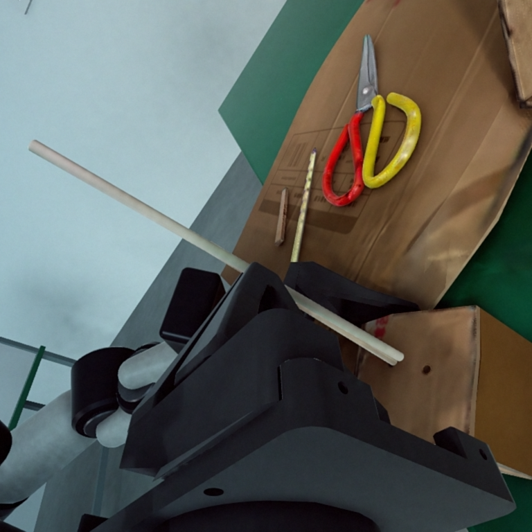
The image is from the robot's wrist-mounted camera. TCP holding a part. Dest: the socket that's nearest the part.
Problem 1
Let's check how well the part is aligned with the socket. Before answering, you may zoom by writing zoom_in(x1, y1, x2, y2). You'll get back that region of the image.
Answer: zoom_in(350, 300, 450, 400)
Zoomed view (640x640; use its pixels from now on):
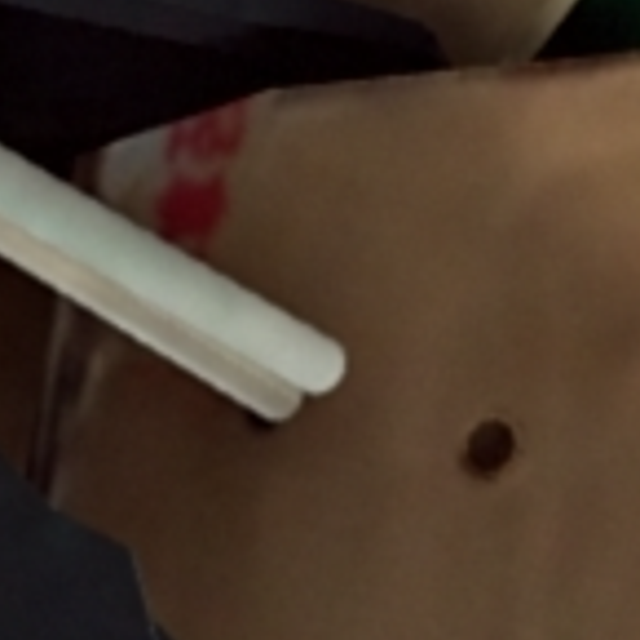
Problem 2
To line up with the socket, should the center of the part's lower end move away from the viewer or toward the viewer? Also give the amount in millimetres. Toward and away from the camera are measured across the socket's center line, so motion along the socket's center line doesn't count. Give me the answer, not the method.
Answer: Toward, 9.0 mm
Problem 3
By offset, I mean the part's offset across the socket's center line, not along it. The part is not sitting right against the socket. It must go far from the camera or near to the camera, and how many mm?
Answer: Near to the camera, by 9.0 mm.
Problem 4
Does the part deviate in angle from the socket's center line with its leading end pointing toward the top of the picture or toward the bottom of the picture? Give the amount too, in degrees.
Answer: Down, 2°
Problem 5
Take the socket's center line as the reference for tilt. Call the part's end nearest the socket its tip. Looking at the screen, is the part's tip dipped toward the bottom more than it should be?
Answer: Yes
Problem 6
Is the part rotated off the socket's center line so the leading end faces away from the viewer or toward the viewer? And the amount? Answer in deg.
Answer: Toward, 3°
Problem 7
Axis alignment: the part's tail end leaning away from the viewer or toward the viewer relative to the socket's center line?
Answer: Away
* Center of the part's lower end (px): (326, 369)
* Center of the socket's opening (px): (491, 445)
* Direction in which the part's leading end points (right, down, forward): [0.78, 0.47, 0.41]
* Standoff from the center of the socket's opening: 11.2 mm
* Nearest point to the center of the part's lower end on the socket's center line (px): (410, 404)
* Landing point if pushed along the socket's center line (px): (406, 410)
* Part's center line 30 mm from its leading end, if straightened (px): (91, 250)
